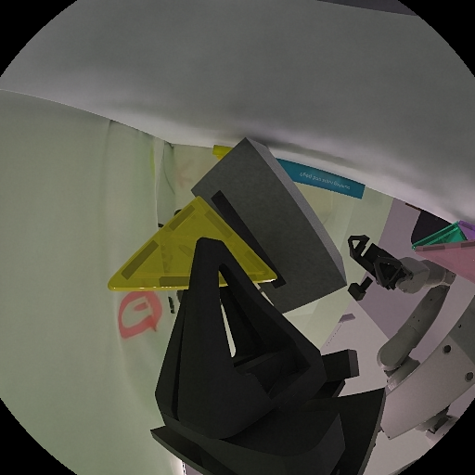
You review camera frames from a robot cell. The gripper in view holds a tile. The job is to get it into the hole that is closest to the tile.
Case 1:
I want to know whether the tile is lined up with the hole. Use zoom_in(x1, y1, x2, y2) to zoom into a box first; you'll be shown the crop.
zoom_in(150, 150, 320, 320)
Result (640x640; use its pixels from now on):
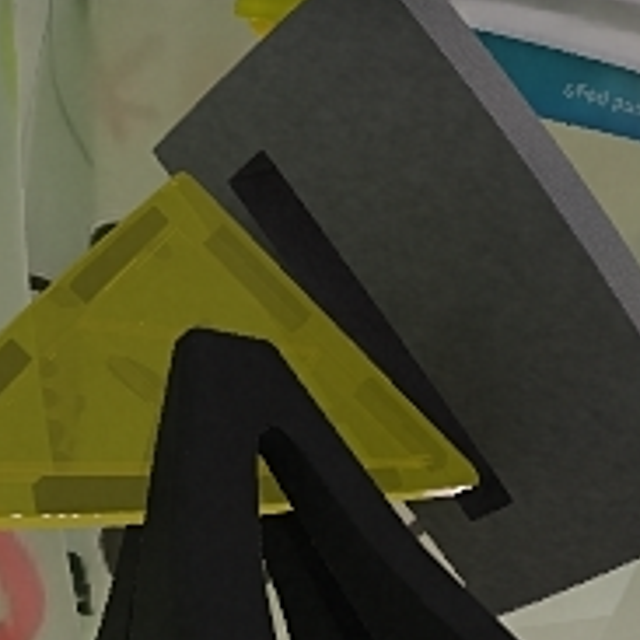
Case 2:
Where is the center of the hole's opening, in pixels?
(371, 341)
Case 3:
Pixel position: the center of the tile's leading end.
(331, 339)
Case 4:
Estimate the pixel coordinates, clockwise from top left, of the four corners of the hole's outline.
(226, 181), (262, 148), (514, 502), (471, 522)
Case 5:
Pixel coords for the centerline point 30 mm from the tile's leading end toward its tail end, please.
(267, 466)
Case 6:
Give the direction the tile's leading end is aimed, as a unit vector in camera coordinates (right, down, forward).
[0.28, -0.54, 0.79]
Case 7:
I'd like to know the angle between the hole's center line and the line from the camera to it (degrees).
28°
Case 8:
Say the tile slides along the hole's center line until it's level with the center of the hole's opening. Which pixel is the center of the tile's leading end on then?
(352, 322)
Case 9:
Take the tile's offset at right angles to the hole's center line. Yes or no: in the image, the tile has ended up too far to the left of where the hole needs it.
Yes
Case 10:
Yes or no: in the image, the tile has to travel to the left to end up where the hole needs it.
No
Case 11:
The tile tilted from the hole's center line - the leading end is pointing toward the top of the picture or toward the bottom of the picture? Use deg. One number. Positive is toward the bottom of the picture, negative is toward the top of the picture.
-15
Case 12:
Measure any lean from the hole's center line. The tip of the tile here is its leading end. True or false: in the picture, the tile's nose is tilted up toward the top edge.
True
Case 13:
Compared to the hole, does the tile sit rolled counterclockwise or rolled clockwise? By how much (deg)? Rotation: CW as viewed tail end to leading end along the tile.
0°
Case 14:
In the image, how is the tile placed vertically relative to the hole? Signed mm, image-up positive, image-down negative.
+3 mm
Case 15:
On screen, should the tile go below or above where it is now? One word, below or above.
below
